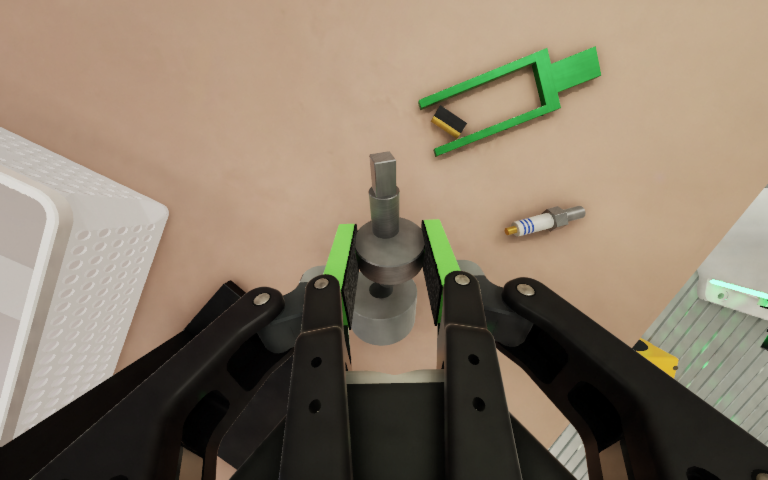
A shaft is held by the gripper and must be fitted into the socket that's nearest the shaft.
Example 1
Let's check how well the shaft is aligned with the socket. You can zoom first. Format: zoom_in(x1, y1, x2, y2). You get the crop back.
zoom_in(340, 210, 440, 310)
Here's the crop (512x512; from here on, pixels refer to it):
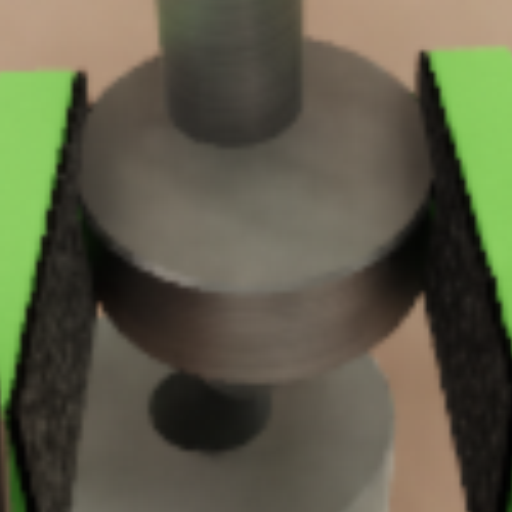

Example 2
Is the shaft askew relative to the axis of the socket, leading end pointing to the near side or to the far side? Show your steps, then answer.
If it were straight, the shaft would be seen about 46° from end-on
It's seen about 36° from end-on
Its rear end leans 46 - 36 = 10° to the near side, so its leading end points to the far side
Answer: Far side

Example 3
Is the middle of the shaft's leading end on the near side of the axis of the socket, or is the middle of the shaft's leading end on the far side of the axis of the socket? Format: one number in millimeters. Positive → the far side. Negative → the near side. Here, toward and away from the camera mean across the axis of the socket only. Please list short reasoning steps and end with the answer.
Leading end at (246, 360), socket at (210, 405)
Gap along the axis ≈ 7.6 mm
Pushed straight in, it lands at (247, 402)
Its miss has a component of 1.4 px to the far side
Scale that way ≈ 5.65 px/mm
Offset = 1.4 / 5.65 = 0.2 mm
Answer: 0.2
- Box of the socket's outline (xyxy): [148, 361, 271, 453]
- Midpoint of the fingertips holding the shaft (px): (253, 153)
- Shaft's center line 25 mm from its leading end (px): (240, 229)
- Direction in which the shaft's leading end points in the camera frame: [0.04, 0.72, 0.70]
